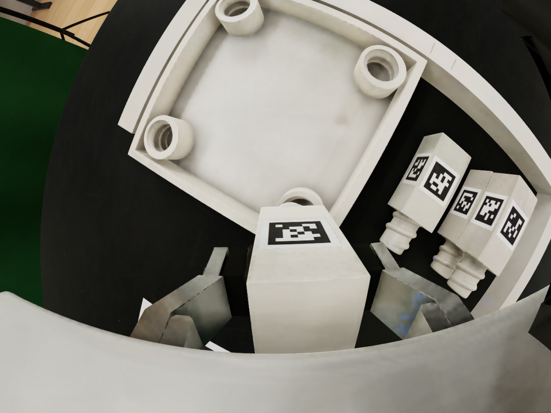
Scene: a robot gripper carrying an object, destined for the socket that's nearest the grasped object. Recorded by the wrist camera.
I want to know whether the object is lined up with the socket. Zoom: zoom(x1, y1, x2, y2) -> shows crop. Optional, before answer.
zoom(210, 150, 350, 290)
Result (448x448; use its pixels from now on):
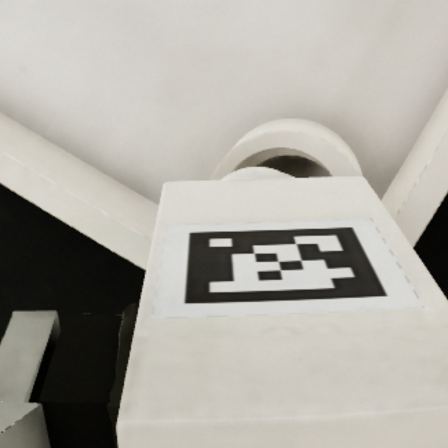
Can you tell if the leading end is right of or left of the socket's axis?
left
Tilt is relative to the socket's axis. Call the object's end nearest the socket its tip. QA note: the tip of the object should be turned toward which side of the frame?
Right
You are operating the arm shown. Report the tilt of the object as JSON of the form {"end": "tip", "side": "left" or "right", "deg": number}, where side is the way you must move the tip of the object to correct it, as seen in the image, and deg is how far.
{"end": "tip", "side": "right", "deg": 8}
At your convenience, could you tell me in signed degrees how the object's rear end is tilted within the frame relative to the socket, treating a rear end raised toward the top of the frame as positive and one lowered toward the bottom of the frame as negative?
-6°
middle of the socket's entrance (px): [282, 208]
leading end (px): [255, 217]
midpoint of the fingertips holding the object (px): [286, 360]
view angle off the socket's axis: 12 deg
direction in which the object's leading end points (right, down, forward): [0.00, -0.28, 0.96]
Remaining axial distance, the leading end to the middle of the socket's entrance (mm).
Hard to tell from nearly end-on: roughly 1 to 17 mm. A side view would settle it.
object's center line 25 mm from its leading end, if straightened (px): [241, 253]
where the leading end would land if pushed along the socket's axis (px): [259, 209]
